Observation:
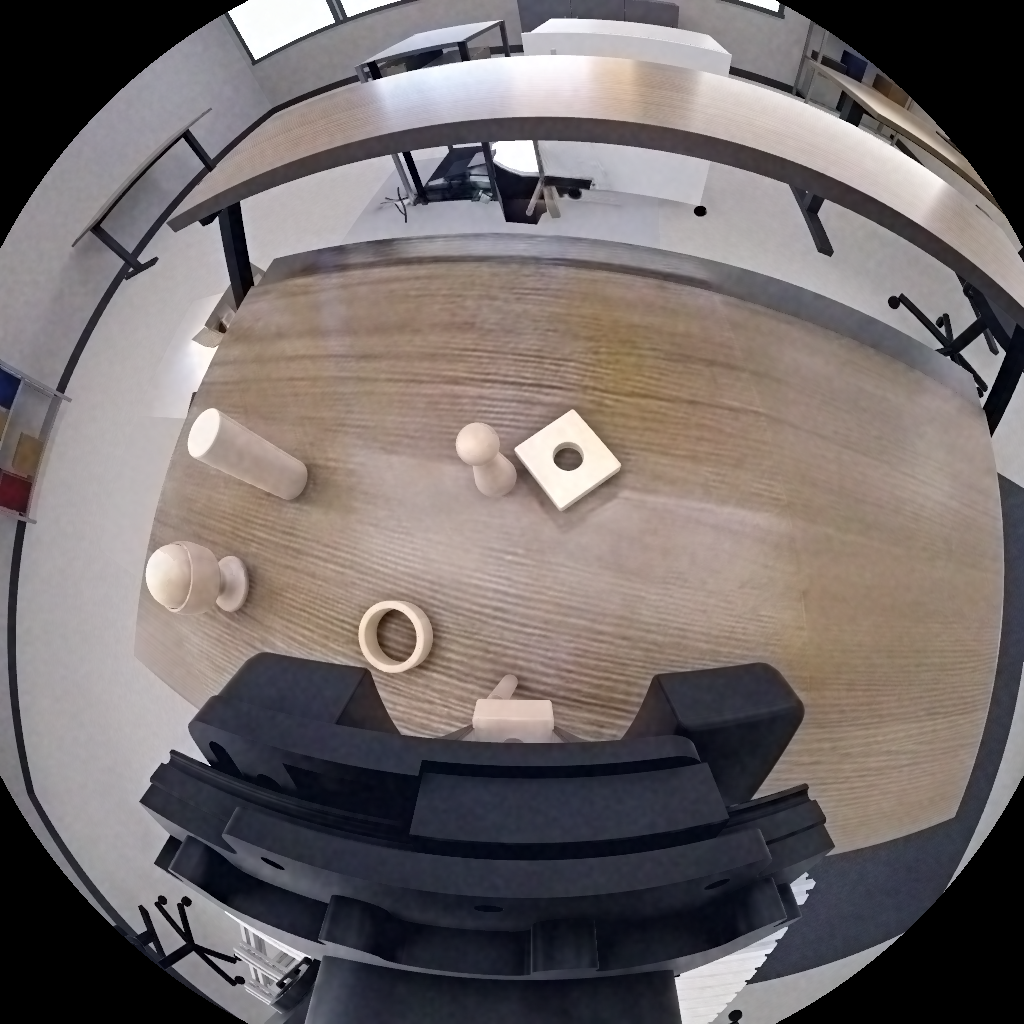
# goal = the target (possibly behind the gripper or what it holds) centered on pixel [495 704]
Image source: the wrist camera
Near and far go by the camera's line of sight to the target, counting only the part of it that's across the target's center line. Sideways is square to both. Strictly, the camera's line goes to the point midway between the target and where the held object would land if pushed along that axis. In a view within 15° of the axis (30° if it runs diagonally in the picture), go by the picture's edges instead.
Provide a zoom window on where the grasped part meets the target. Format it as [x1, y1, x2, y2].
[460, 680, 560, 780]
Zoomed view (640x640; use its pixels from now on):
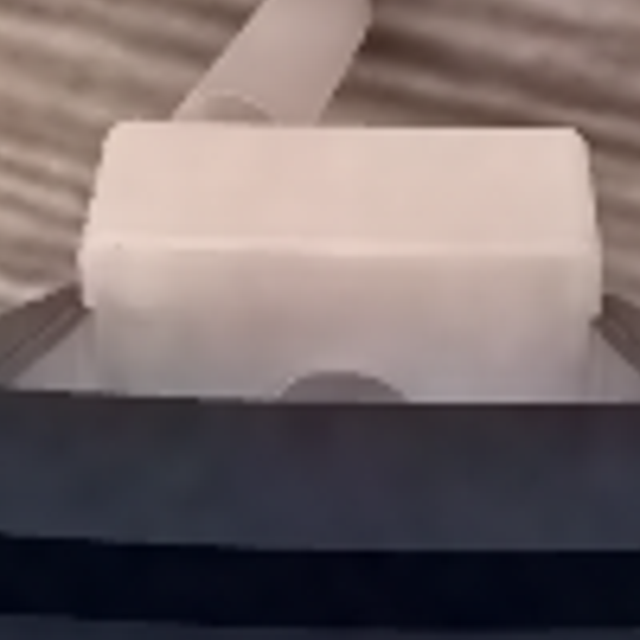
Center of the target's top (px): (224, 153)
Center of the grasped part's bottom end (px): (344, 312)
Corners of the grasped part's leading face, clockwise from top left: (106, 117), (586, 125), (568, 483), (117, 474)
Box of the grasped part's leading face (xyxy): [106, 117, 586, 483]
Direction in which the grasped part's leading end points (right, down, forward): [0.03, -0.02, 1.00]
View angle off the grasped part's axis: 33 degrees
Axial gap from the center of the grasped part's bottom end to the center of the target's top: 7 mm
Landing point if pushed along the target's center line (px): (357, 280)
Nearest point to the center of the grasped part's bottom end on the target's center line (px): (206, 179)
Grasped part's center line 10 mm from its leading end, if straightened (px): (323, 361)

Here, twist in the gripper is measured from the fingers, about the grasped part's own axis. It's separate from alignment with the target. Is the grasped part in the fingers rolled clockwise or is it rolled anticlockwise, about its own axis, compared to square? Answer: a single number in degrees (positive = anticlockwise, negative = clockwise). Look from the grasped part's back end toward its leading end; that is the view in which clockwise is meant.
0

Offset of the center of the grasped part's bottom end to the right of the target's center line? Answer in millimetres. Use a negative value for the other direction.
12

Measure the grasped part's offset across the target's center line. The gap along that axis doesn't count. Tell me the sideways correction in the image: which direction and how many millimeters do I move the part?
Left, 12 mm

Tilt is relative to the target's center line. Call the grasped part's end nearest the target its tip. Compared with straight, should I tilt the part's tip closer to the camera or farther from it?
Farther from the camera.

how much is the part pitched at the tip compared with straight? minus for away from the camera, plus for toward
+10°

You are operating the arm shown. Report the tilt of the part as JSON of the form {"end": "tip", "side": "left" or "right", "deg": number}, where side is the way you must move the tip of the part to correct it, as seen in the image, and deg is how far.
{"end": "tip", "side": "right", "deg": 11}

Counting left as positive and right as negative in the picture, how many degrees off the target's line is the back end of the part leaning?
-11°

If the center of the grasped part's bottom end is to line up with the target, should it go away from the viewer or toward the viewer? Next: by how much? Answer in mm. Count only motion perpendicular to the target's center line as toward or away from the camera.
4 mm toward

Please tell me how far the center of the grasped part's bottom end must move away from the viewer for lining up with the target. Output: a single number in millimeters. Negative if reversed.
-4
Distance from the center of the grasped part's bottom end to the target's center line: 13 mm
